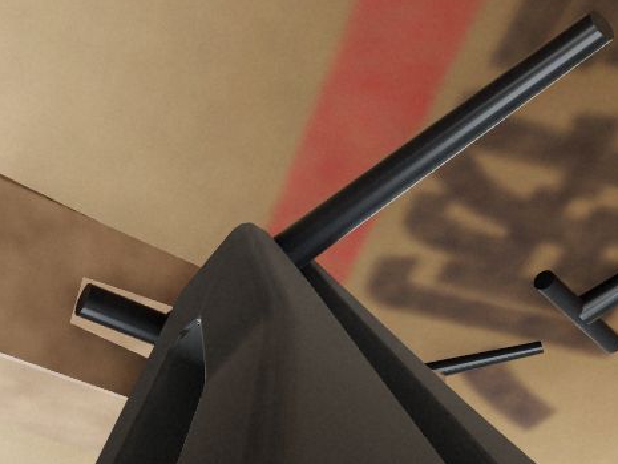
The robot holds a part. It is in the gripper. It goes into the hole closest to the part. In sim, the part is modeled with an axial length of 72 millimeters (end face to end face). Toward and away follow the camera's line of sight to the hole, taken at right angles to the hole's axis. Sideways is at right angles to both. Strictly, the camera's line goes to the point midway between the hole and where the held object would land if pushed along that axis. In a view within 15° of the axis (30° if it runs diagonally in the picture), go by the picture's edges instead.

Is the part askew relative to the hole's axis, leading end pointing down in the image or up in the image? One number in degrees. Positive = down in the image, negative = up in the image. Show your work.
Leading end at [165, 340]
50 mm back along its center line: [402, 169]
If it were straight, that would be at [401, 170]
The difference has a component of 1.0 px up in the image
At about 10.31 px/mm, that's 1.0 / 10.31 = 0.1 mm
Its tail end leans asin(0.1 / 50) = 0° that way
Final answer: 0

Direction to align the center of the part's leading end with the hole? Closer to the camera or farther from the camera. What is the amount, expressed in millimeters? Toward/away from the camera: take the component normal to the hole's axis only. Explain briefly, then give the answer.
Leading end at [165, 340], hole at [175, 338]
Gap along the axis ≈ 0.4 mm
Pushed straight in, it lands at [164, 341]
Its miss has a component of 11.3 px closer to the camera
Scale that way ≈ 5.78 px/mm
Offset = 11.3 / 5.78 = 2.0 mm
Final answer: Farther, 2.0 mm

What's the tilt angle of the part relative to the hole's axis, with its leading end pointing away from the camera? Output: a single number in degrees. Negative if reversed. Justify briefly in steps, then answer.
Leading end at [165, 340]
50 mm back along its center line: [402, 169]
If it were straight, that would be at [401, 170]
The difference has a component of 1.3 px farther from the camera
At about 6.04 px/mm, that's 1.3 / 6.04 = 0.2 mm
Its tail end leans asin(0.2 / 50) = 0° that way
Final answer: 0

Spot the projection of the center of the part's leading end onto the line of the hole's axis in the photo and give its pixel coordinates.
[177, 337]
